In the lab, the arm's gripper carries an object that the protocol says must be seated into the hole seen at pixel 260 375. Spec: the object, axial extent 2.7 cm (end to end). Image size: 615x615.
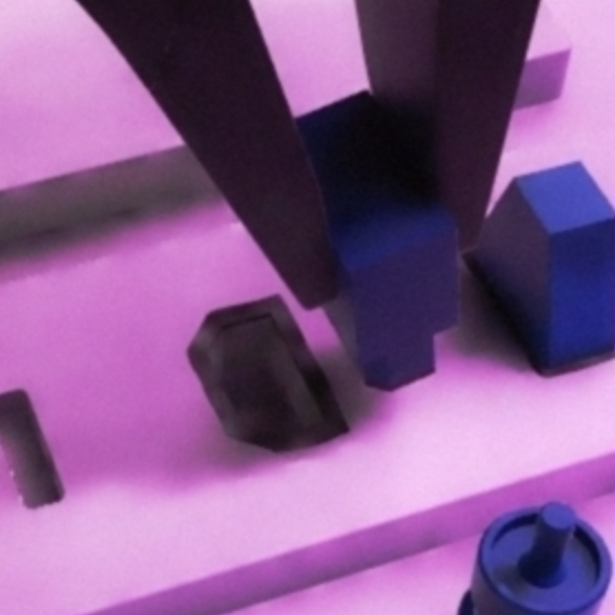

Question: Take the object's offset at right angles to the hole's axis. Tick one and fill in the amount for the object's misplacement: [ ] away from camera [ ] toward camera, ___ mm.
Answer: Away from camera, 2.8 mm
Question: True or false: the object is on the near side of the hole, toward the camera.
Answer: False
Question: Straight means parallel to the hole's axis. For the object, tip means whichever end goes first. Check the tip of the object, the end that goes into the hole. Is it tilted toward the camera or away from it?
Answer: Away from it
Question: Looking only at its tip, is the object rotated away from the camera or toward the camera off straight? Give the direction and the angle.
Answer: Away from the camera, 7°
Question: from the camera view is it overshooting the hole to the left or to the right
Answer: to the right
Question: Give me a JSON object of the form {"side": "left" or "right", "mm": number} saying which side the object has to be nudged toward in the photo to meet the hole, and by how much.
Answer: {"side": "left", "mm": 12.8}
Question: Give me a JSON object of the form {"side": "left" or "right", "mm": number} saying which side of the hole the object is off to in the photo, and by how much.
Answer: {"side": "right", "mm": 12.8}
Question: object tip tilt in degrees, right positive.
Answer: 8
